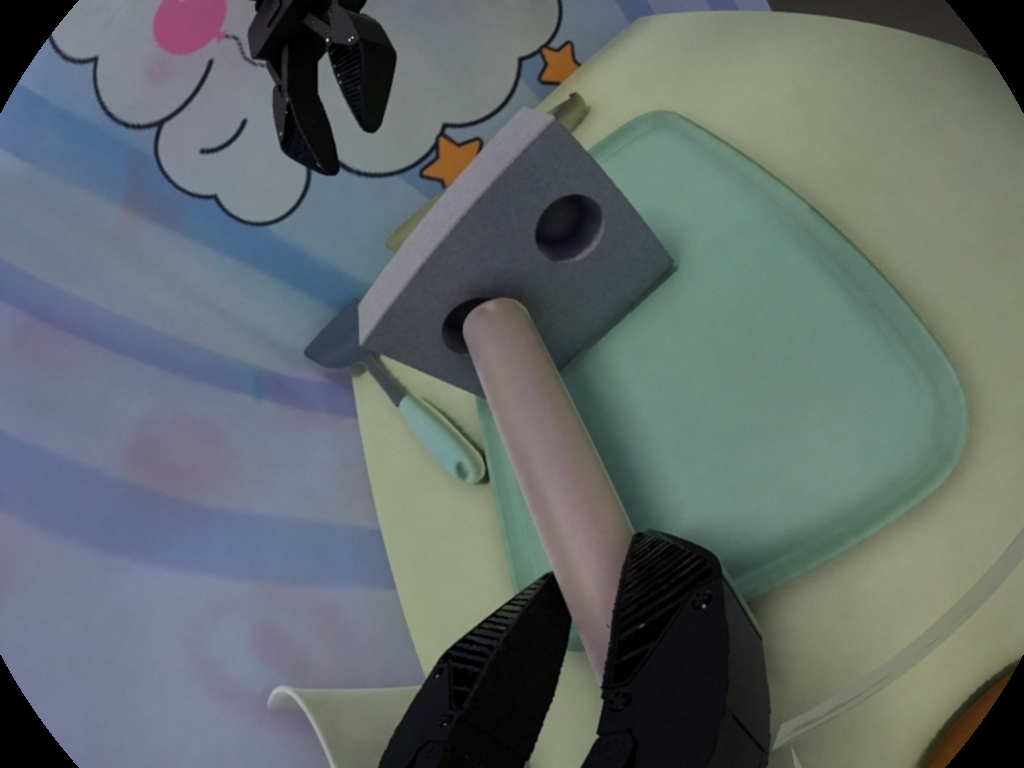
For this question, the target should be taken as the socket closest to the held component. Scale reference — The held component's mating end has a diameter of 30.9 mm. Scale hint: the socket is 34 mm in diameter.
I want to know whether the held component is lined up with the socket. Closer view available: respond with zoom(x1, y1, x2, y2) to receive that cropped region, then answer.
zoom(310, 180, 650, 520)
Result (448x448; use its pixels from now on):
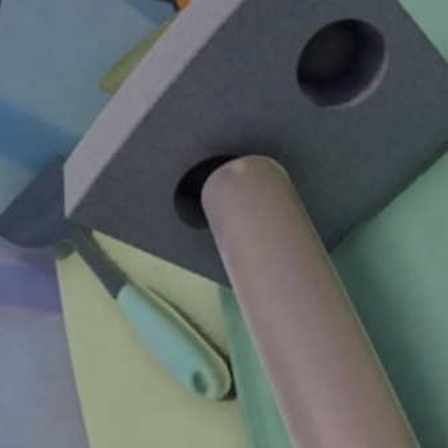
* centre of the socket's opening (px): [220, 195]
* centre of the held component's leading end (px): [242, 184]
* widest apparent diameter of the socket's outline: 95 px
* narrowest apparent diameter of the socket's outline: 74 px
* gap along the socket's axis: 4.0 mm
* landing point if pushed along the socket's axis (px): [239, 178]

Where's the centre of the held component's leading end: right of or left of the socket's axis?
right

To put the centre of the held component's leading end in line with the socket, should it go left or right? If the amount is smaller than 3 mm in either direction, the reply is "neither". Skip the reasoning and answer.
left

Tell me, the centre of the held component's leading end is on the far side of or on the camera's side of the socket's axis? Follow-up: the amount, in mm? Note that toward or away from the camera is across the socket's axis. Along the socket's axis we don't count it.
3.6 mm to the camera's side

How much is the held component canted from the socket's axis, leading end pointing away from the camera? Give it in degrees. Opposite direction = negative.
-11

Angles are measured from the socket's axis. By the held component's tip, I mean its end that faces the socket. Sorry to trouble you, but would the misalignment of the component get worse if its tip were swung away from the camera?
No
